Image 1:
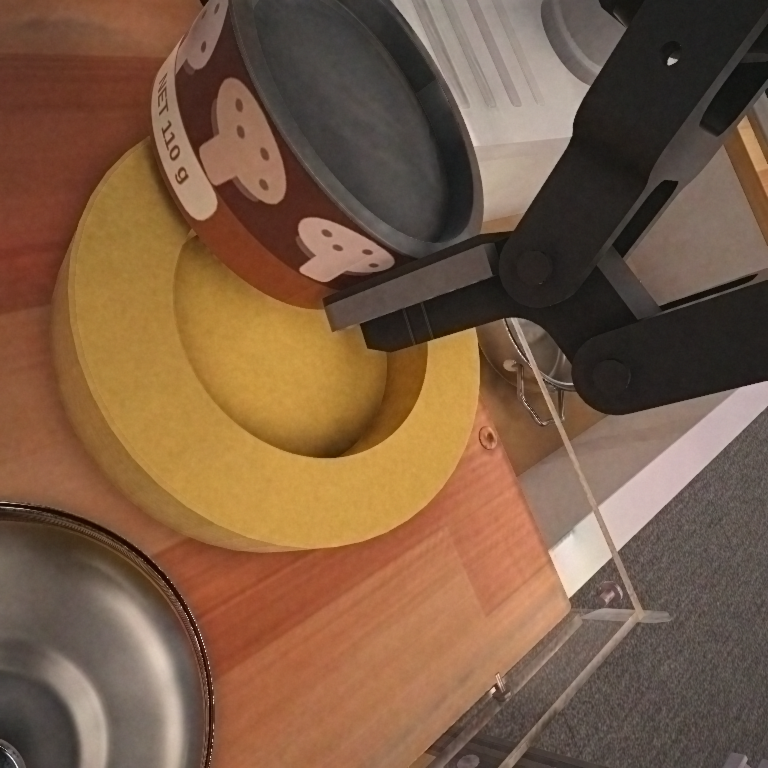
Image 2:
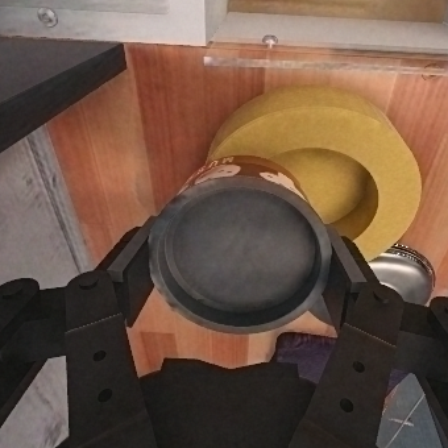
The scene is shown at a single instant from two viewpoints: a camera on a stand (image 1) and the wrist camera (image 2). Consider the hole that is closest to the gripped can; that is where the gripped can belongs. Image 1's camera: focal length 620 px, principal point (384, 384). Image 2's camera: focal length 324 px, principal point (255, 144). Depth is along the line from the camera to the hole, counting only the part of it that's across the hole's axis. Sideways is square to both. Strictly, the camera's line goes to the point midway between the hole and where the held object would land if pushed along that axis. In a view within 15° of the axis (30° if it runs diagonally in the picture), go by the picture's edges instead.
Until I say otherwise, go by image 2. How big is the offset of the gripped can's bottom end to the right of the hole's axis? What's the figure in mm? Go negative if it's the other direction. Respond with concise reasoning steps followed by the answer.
Leading end at (243, 218), hole at (307, 206)
Gap along the axis ≈ 9.1 mm
Pushed straight in, it lands at (244, 205)
Its miss has a component of 62.6 px to the left
Scale that way ≈ 2.11 px/mm
Offset = 62.6 / 2.11 = 29.7 mm
Answer: -29.7
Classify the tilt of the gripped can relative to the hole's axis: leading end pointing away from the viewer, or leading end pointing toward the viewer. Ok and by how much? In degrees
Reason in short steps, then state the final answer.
If it were straight, the gripped can would be seen about 44° from end-on
It's seen about 30° from end-on
Its rear end leans 44 - 30 = 14° toward the viewer, so its leading end points away from the viewer
Answer: Away, 14 degrees
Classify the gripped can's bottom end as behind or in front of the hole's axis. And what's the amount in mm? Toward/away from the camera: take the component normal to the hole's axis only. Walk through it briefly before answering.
Image 2: leading end at (243, 218), hole at (307, 206)
Image 1: leading end at (279, 179), hole at (316, 316)
Let g be the gap along the axis, d the offset away from image 2's camera, and s the offset to the right in image 2
s ≈ -29.7 mm
In image 2 it looks 1.9 mm out along the axis: 0.67 g + 0.73 d + 0.1 s = 1.9
In image 1 it looks 10.5 mm out along the axis: 0.59 g - 0.8 d - 0.13 s = 10.5
Solving: g = 9.0 mm, d = -1.6 mm
Answer: In front, 1.6 mm
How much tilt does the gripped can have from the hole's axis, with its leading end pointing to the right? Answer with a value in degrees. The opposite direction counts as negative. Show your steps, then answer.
Leading end at (243, 218)
30 mm back along its center line: (238, 260)
If it were straight, that would be at (237, 275)
The difference has a component of 2.8 px to the right
At about 2.7 px/mm, that's 2.8 / 2.7 = 1.0 mm
Its rear end leans asin(1.0 / 30) = 2° that way, so its leading end points to the left
Answer: -2
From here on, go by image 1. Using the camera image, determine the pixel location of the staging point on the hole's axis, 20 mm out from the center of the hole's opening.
(363, 284)
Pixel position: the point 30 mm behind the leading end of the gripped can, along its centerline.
(378, 99)
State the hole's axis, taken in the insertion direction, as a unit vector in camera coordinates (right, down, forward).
[-0.57, 0.25, 0.78]
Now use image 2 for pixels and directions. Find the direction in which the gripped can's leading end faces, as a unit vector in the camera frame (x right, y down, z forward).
[0.02, -0.30, 0.95]
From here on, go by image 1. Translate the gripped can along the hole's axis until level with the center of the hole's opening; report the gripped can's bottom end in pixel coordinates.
(261, 199)
